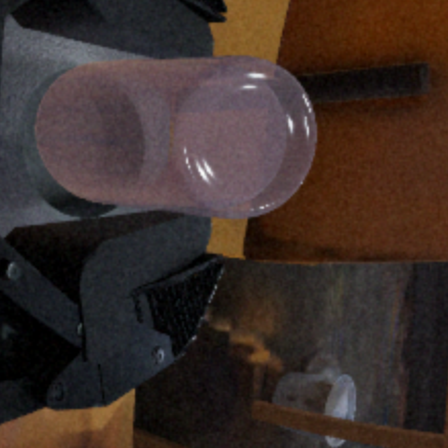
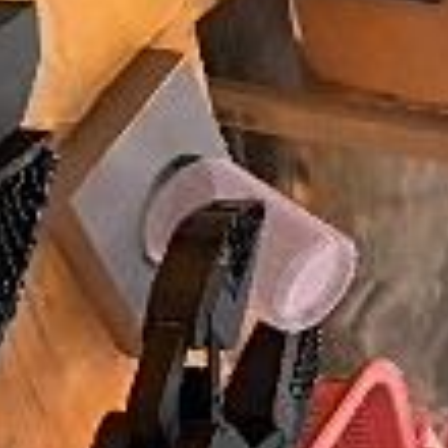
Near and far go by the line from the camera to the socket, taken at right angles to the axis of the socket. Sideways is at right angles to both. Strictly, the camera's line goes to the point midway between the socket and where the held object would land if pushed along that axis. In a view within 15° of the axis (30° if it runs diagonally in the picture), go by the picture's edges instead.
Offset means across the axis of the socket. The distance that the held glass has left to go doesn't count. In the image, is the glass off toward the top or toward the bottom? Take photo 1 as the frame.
Top
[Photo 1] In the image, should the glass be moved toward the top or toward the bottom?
Bottom
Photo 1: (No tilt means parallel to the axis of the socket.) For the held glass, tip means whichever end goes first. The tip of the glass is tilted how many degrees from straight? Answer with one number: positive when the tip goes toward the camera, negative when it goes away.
-17°
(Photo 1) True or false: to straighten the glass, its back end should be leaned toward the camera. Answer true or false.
false
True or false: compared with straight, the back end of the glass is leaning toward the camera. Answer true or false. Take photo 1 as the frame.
true
